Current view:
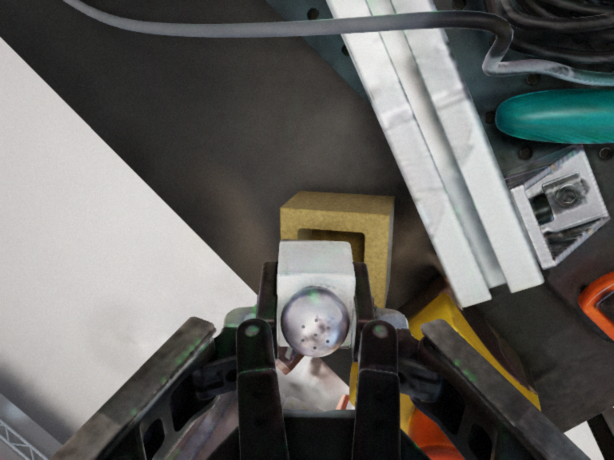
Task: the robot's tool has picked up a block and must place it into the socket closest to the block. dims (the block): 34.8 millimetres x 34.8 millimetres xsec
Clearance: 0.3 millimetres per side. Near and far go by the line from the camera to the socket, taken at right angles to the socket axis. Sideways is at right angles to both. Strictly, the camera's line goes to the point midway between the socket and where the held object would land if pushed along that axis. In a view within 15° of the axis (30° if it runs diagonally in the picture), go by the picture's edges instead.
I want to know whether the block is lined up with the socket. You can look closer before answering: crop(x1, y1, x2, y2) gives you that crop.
crop(180, 180, 430, 430)
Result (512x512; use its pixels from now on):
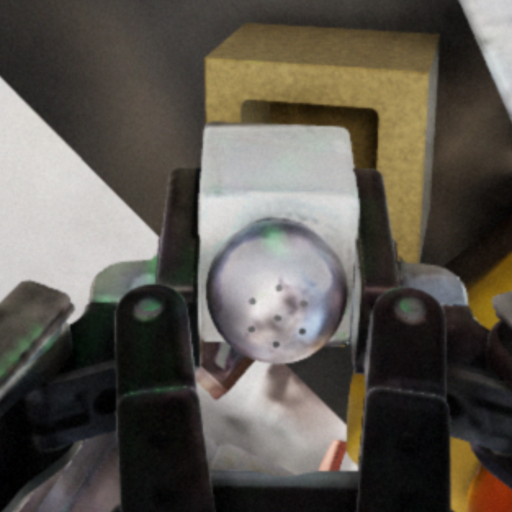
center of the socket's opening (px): (307, 169)
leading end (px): (273, 192)
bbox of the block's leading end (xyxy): [200, 119, 349, 264]
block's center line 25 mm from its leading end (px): (274, 222)
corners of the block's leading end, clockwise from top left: (205, 119), (349, 126), (340, 264), (200, 258)
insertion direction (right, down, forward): [0.24, -0.29, 0.93]
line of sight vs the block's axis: 15°
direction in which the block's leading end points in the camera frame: [0.01, -0.16, 0.99]
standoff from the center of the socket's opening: 16 mm
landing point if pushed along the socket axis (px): (287, 169)
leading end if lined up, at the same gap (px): (295, 192)
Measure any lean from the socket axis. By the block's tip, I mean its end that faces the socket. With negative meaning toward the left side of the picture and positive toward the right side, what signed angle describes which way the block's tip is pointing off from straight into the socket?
-8°
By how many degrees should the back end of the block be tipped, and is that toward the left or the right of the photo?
8°, toward the left.
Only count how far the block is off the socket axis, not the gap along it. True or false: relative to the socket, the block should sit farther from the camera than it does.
False
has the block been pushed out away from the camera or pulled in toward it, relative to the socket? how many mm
pushed out away from the camera, 3 mm
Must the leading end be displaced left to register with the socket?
no
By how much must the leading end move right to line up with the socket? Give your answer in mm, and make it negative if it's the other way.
4
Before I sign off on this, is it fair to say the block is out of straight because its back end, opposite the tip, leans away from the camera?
No
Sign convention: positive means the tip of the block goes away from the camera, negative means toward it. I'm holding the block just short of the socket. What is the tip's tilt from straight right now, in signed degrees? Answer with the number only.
13
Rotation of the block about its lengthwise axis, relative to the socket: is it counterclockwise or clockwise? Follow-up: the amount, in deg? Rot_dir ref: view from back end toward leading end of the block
1° clockwise
